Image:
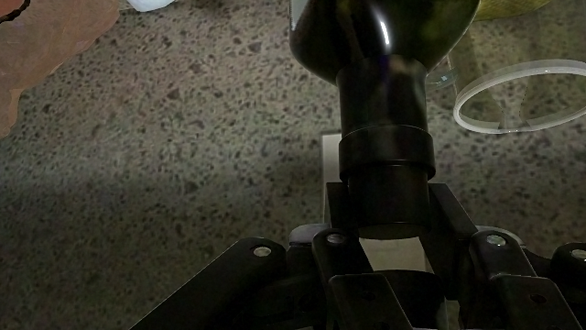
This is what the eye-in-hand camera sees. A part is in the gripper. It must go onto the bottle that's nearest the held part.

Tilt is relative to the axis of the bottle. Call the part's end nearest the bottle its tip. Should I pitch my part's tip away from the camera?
No.
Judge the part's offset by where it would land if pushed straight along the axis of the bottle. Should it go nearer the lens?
Yes
